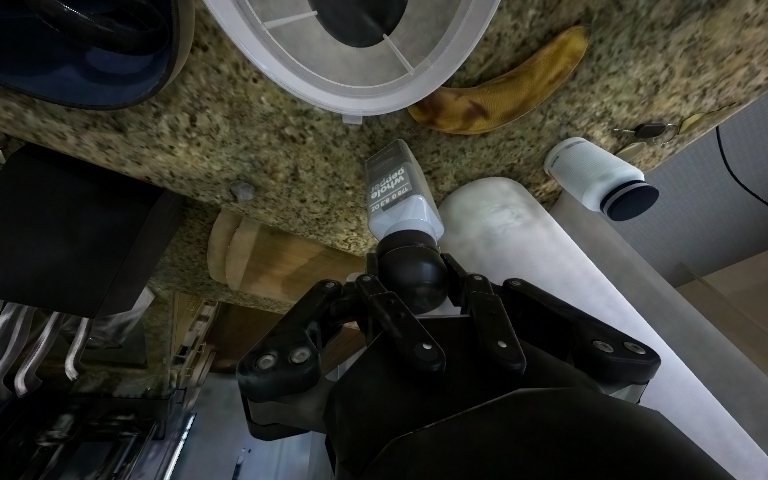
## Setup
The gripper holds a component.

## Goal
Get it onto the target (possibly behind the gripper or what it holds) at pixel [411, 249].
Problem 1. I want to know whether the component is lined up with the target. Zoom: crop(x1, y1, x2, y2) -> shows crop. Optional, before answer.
crop(330, 200, 470, 340)
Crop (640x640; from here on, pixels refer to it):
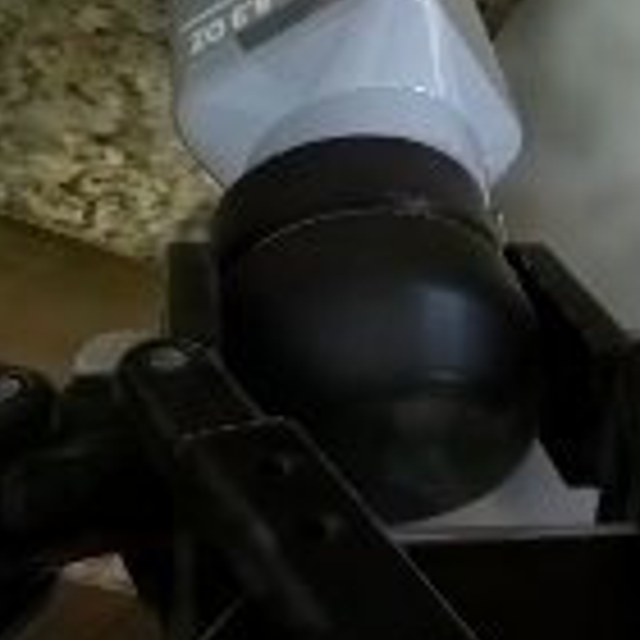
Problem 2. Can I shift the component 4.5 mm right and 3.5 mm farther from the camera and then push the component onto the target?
No. Tilt the component's rear end 2 deg closer to the camera, pivoting on its leading end. Then make that move, and guide it straight on.
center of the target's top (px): [372, 225]
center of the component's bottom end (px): [346, 232]
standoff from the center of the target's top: 3.6 mm
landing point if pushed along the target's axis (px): [343, 217]
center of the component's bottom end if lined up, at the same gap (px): [375, 241]
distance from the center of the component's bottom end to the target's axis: 5.7 mm
